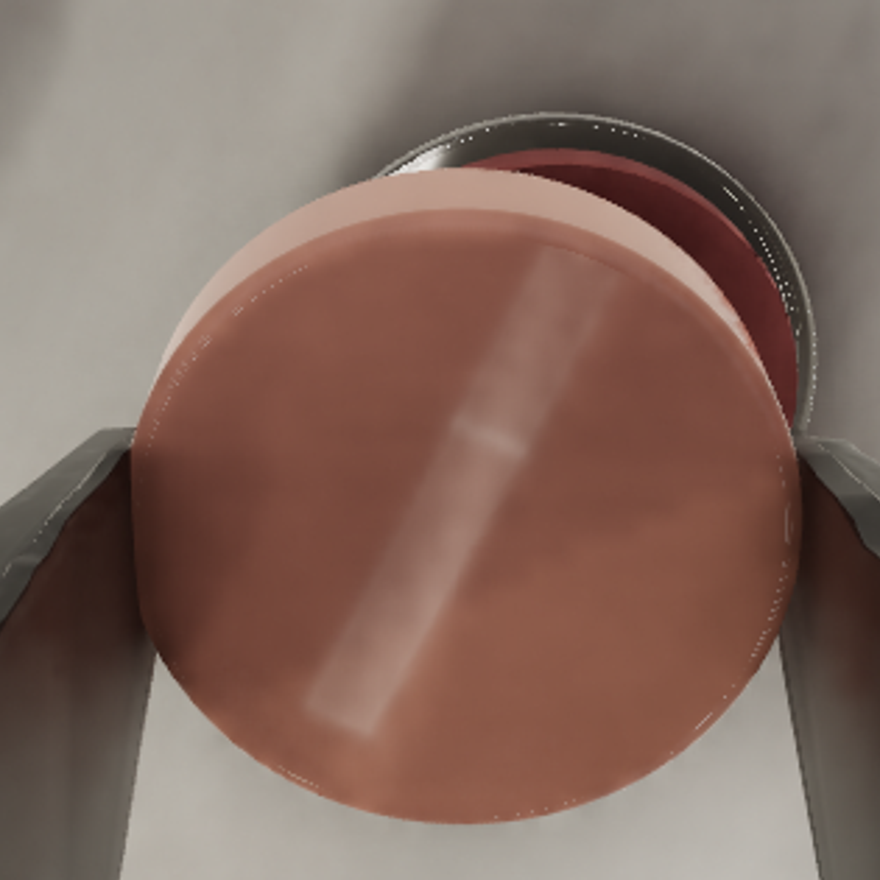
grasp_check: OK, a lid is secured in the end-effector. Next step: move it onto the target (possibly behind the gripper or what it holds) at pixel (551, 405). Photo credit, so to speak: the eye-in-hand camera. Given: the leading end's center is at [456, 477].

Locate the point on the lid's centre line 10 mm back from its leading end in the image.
[457, 526]
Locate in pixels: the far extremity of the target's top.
[605, 617]
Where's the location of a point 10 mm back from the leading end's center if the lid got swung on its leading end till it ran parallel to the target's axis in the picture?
[465, 526]
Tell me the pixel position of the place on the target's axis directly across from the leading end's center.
[576, 478]
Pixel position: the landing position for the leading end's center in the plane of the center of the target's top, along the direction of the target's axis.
[443, 404]
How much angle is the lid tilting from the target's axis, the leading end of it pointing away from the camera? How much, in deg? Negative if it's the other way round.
+1
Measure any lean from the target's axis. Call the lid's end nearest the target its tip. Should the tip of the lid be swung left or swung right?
It should be swung left.
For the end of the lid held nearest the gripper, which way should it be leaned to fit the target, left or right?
right
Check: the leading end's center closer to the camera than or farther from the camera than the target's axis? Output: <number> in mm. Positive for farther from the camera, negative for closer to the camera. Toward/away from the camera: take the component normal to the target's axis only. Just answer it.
-3.0
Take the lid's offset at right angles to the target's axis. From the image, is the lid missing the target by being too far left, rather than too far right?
Yes
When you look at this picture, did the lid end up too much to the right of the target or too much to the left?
left
